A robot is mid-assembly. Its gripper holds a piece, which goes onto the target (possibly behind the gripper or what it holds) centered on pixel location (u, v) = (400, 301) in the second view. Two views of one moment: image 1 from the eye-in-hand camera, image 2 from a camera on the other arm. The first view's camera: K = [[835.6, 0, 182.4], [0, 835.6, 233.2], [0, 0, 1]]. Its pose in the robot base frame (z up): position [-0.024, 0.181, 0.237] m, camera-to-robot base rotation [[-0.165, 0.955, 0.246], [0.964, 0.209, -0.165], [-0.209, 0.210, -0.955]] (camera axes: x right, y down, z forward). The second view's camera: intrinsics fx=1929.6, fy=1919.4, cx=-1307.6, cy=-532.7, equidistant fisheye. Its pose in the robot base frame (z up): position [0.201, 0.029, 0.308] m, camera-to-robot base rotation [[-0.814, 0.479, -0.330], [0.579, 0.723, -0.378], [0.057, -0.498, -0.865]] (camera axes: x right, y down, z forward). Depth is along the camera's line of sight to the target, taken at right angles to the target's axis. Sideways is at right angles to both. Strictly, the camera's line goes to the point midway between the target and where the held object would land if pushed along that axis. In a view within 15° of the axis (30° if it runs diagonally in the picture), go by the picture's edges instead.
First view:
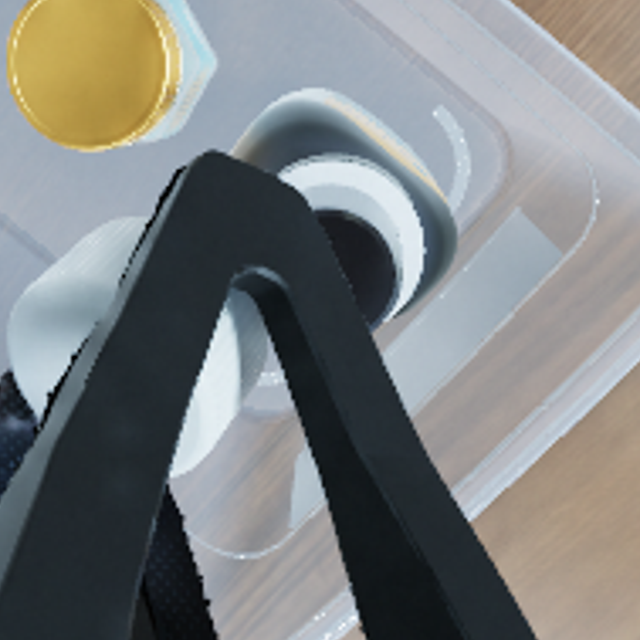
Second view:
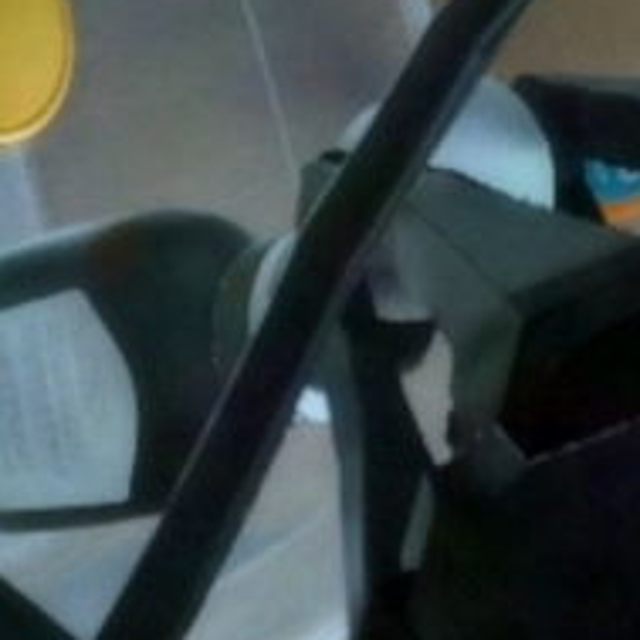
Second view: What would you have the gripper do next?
Tilt the piece's rear end 23° to the far side, pivoting on its leading end. Shift the piece 12.4 mm toward the bottom of the picture and 16.6 mm to the far side. Then push it straight on.
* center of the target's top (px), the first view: (326, 274)
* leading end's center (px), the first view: (165, 315)
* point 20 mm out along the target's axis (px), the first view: (319, 315)
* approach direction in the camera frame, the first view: [0.21, -0.21, 0.96]
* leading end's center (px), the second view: (410, 207)
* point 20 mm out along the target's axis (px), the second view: (504, 271)
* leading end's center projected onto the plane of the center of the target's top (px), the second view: (321, 235)
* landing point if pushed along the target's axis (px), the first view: (191, 281)

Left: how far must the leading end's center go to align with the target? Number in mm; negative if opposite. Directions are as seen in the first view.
-18.0
